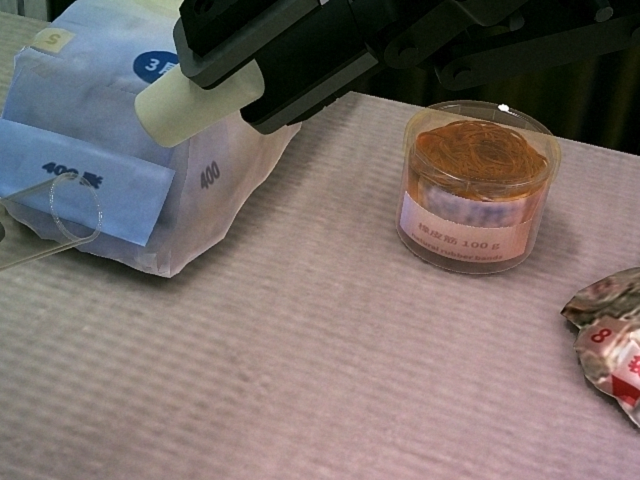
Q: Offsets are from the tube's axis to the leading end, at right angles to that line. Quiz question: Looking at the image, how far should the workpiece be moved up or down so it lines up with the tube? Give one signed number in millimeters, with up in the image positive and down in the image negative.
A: -14.0 mm
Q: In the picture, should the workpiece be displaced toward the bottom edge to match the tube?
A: Yes
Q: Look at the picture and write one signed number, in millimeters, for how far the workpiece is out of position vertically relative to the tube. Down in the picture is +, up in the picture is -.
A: -14.0 mm
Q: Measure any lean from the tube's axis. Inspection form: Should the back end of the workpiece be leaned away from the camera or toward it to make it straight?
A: The back end should be leaned 9° toward the camera.
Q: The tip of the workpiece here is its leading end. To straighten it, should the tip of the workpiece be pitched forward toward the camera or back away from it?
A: The tip should be pitched back away from the camera.
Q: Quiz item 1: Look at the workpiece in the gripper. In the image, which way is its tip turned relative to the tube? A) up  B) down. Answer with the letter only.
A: B
